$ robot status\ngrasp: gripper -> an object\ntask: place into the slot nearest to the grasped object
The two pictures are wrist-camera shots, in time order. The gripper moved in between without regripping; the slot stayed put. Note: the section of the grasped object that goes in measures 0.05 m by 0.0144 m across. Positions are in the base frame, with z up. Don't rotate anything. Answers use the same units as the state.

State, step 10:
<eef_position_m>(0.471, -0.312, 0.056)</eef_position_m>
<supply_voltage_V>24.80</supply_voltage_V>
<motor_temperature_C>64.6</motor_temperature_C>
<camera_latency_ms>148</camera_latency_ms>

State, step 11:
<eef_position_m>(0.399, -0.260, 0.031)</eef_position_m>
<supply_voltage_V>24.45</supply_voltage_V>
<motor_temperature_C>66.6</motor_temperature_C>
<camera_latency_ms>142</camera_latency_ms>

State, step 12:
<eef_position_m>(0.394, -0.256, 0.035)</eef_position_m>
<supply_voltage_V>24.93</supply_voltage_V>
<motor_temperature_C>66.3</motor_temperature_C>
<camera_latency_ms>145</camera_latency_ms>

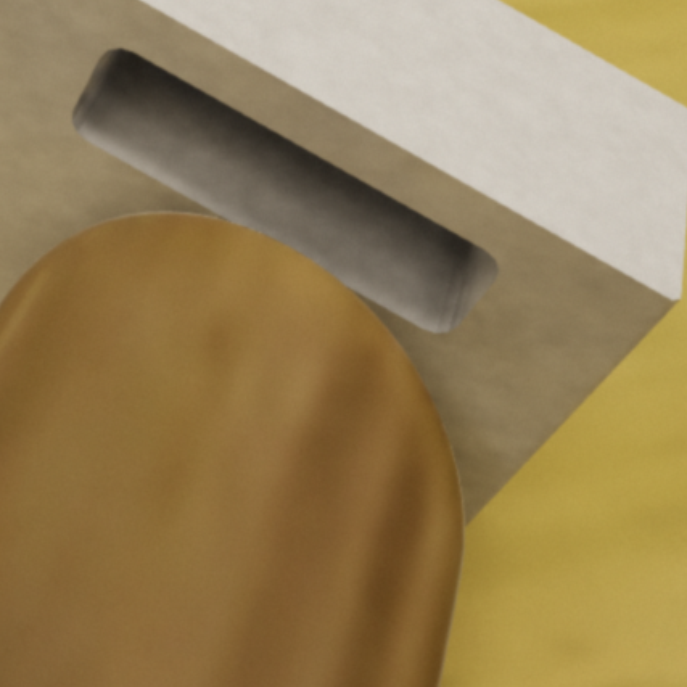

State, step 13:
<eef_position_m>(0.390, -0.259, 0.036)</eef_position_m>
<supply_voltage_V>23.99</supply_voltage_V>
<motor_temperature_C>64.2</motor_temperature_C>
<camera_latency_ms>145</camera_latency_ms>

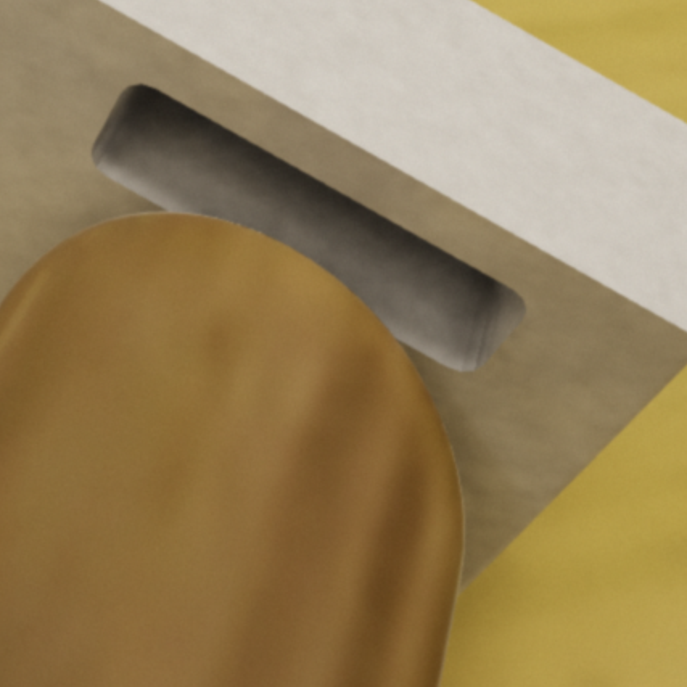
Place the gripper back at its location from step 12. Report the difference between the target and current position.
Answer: (0.004, 0.003, -0.001)

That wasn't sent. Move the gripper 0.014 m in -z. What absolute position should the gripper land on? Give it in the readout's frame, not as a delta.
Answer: (0.390, -0.259, 0.022)
